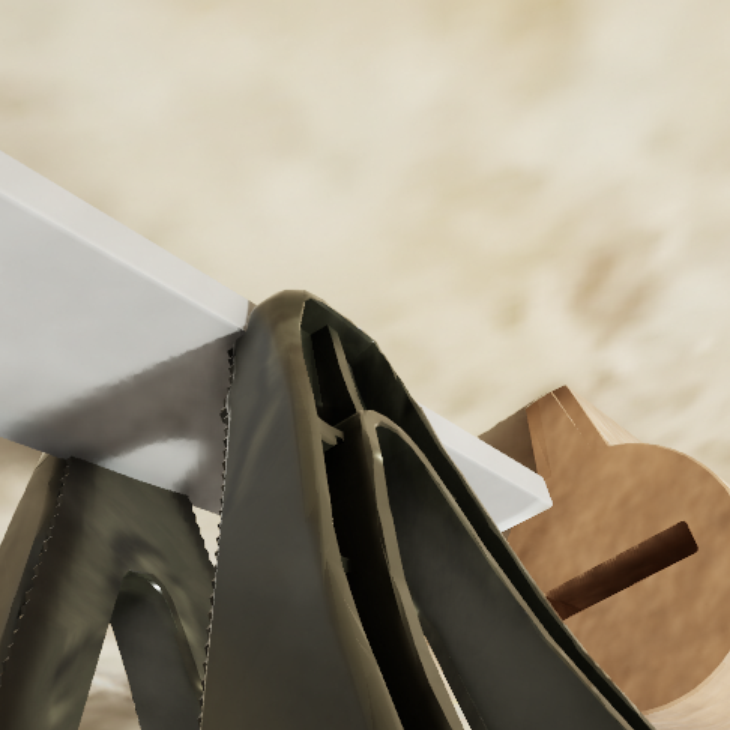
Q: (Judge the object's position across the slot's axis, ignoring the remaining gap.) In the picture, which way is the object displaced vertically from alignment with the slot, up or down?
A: Down

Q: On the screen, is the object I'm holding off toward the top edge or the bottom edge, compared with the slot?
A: bottom

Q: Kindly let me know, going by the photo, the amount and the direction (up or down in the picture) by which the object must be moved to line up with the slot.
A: Up, 3 mm

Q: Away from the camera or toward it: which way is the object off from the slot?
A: away

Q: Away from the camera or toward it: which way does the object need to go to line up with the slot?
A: toward

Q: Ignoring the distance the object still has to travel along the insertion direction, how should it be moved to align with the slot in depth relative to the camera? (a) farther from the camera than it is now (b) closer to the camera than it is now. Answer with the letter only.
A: b

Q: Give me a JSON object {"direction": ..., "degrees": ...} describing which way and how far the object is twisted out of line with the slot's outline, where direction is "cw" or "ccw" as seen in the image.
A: {"direction": "cw", "degrees": 2}

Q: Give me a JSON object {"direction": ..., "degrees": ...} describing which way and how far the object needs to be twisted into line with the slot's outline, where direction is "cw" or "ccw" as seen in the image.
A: {"direction": "ccw", "degrees": 2}

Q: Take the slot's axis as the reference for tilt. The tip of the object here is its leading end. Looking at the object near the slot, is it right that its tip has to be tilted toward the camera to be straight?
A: Yes
